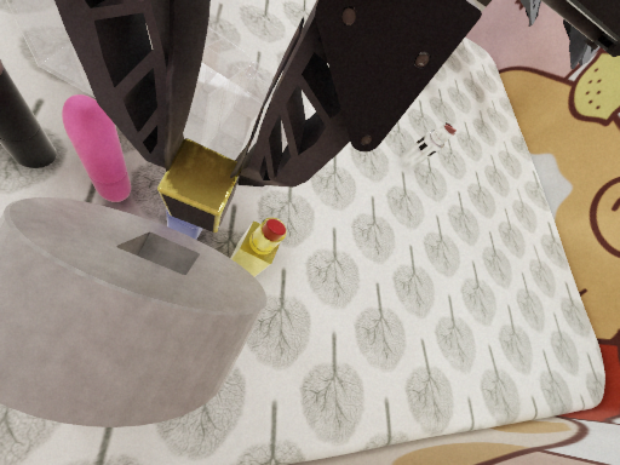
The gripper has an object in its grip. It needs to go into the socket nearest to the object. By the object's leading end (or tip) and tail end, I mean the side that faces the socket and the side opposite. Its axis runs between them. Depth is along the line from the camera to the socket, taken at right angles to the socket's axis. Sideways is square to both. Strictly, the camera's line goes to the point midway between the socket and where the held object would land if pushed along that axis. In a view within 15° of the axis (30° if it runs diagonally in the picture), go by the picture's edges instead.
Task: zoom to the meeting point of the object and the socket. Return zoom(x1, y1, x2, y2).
zoom(90, 150, 260, 320)
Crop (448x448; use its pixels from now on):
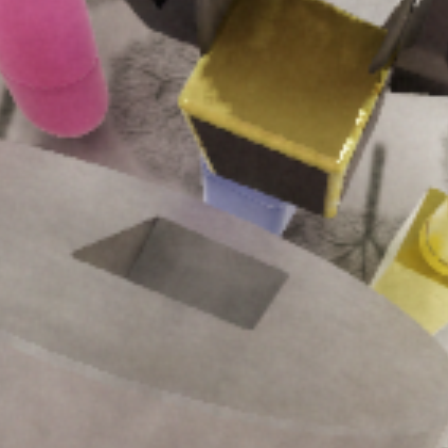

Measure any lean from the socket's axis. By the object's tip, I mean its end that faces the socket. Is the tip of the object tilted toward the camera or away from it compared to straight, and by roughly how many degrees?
Toward the camera, 19.5°

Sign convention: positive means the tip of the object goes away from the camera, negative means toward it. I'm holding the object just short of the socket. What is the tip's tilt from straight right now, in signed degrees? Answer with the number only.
-19.5

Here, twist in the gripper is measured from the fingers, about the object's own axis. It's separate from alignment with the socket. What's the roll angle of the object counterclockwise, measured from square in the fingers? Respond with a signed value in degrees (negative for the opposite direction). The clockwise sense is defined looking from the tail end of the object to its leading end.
1.1

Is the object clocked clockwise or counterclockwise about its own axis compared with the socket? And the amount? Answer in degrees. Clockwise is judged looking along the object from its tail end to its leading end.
1.5° clockwise

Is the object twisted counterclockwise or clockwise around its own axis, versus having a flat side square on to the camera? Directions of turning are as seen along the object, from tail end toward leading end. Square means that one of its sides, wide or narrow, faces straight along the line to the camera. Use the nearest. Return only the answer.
Clockwise

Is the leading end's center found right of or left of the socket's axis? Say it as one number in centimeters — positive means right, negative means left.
0.2

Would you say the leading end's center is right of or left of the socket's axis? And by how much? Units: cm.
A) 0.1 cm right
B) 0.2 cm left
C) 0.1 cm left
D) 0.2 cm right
D
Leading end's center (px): (265,173)
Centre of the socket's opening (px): (199,266)
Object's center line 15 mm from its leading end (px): (308,84)
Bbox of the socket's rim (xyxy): [65, 215, 290, 332]
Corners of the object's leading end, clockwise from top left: (171,104), (342,175), (332,221), (206,171)
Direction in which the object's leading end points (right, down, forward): [-0.31, 0.91, -0.29]

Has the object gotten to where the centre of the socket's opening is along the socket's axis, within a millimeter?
No
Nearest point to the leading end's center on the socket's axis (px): (251,166)
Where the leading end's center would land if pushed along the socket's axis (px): (214,273)
